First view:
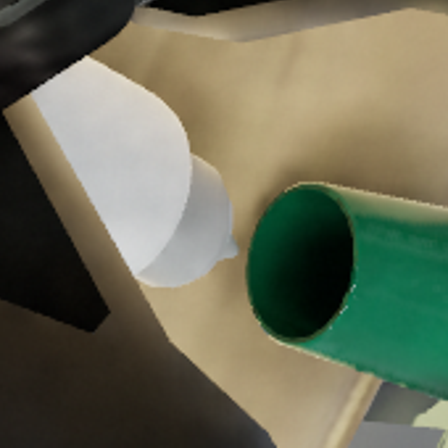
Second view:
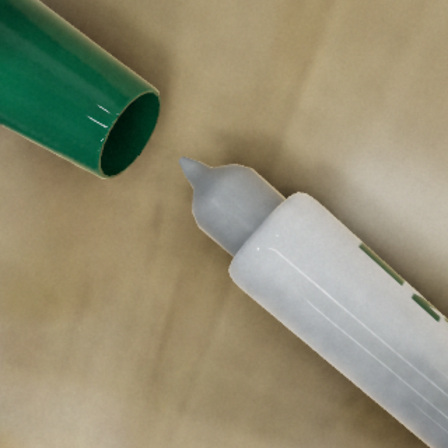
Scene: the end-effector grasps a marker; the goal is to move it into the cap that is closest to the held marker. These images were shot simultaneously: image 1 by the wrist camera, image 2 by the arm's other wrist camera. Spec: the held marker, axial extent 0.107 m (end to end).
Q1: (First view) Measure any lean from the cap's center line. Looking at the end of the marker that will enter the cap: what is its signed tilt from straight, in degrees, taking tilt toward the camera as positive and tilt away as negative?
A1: -5°
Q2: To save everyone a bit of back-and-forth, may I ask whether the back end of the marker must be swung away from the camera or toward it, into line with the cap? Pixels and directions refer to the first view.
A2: Away
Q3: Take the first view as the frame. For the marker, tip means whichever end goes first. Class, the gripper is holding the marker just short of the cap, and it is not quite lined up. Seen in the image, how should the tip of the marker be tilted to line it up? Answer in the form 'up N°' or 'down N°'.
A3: up 8°
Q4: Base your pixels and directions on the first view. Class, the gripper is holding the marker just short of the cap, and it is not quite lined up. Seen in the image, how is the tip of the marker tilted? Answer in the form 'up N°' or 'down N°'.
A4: down 8°
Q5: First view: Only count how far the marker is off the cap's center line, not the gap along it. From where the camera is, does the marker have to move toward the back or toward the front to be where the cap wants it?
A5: front
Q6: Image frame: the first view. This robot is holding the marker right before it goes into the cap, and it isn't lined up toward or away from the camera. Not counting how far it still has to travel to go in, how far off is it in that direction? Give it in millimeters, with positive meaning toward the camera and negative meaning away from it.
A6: -1 mm
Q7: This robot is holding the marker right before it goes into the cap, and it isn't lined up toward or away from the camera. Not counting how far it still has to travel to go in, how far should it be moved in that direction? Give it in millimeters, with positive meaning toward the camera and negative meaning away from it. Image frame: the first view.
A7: +1 mm
